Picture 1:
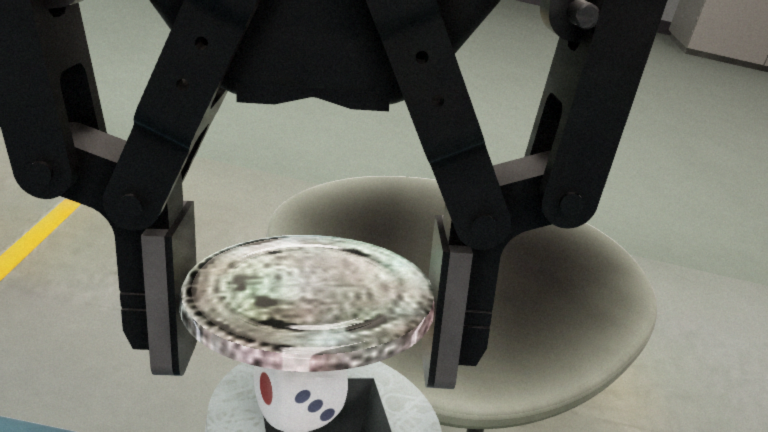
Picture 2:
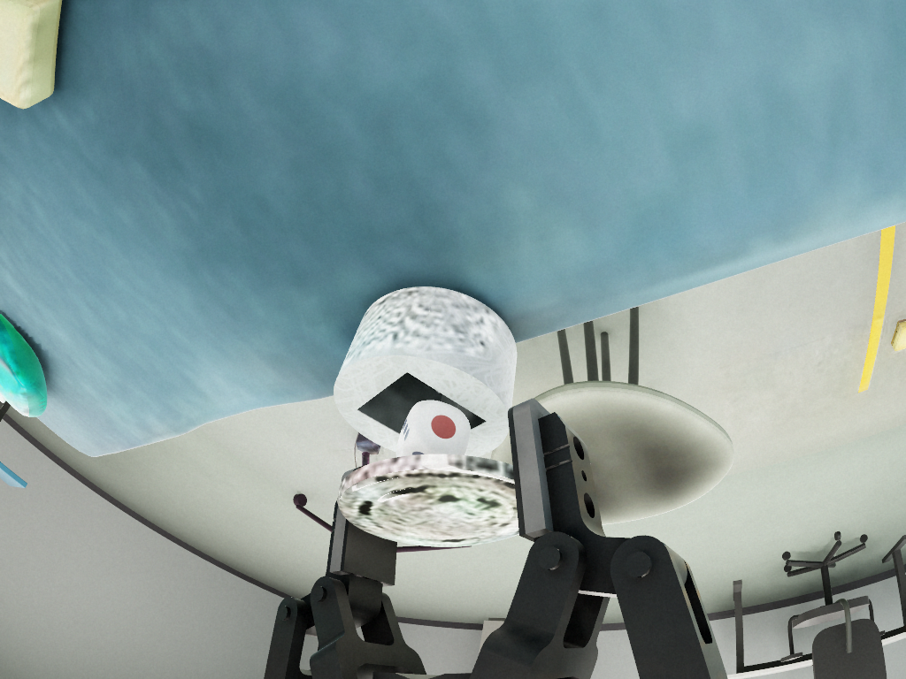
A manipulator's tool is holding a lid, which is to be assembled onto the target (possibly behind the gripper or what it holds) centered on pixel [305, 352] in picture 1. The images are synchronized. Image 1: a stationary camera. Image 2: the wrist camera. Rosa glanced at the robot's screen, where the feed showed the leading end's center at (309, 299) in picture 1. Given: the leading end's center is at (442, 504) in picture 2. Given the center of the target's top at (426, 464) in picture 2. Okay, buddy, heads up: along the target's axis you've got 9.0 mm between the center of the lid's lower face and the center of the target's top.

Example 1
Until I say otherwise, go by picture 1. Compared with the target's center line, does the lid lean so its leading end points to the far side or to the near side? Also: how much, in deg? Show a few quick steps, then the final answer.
If it were straight, the lid would be seen about 55° from end-on
It's seen about 61° from end-on
Its tail end leans 61 - 55 = 6° to the far side, so its leading end points to the near side
So: Near side, 6°

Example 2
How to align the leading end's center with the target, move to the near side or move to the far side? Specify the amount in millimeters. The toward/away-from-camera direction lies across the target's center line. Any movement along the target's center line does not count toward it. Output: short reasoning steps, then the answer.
Picture 1: leading end at (309, 299), target at (305, 352)
Picture 2: leading end at (442, 504), target at (426, 464)
Let g be the gap along the axis, d the offset away from picture 1's camera, and s the offset to the right in picture 1
s ≈ -1.5 mm
In picture 1 it looks 12.3 mm out along the axis: 0.78 g + 0.62 d = 12.3
In picture 2 it looks 7.0 mm across the axis (right is positive): 0.7 d - 0.71 s = 7.0
Solving: g = 9.0 mm, d = 8.5 mm
So: Near side, 8.5 mm

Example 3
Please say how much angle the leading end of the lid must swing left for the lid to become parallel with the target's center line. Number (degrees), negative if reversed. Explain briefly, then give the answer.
Leading end at (309, 299)
10 mm back along its center line: (310, 261)
If it were straight, that would be at (315, 264)
The difference has a component of 5.9 px left
At about 4.32 px/mm, that's 5.9 / 4.32 = 1.4 mm
Its tail end leans asin(1.4 / 10) = 8° that way, so its leading end points right
So: 8
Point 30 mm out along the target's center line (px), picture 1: (326, 243)
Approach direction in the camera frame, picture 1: [-0.20, 0.87, 0.46]
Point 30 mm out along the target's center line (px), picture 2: (404, 562)
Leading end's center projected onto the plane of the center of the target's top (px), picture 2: (448, 477)
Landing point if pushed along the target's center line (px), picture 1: (303, 330)

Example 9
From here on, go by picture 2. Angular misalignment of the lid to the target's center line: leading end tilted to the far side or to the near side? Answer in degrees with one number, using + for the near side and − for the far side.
-1
